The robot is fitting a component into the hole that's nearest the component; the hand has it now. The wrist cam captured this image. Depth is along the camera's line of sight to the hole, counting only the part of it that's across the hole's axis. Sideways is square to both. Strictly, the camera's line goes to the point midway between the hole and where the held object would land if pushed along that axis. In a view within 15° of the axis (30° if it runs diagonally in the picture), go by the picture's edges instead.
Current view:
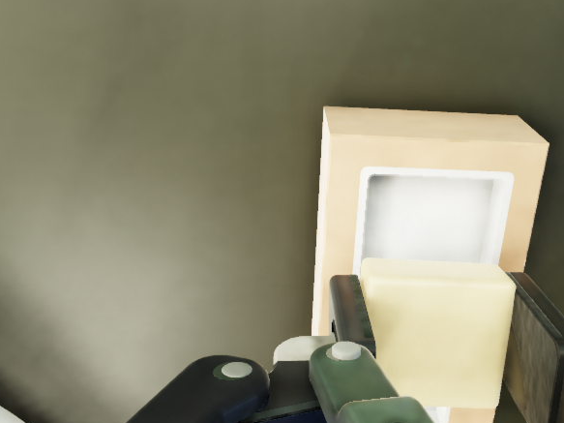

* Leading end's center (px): (423, 320)
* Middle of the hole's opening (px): (429, 237)
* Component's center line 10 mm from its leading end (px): (431, 336)
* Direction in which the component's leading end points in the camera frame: [-0.06, -0.34, 0.94]
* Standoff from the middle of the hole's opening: 16.8 mm
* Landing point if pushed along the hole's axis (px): (412, 288)
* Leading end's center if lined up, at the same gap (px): (442, 266)

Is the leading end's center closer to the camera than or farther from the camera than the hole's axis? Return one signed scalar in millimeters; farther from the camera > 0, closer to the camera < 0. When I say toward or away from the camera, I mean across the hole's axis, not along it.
11.6

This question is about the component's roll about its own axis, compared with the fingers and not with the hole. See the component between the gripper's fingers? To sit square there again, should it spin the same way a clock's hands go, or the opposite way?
It should spin the opposite way to a clock's hands, by 2°.

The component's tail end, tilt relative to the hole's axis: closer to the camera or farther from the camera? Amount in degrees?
9° closer

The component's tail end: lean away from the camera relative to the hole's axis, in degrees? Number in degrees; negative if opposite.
-9
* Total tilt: 9°
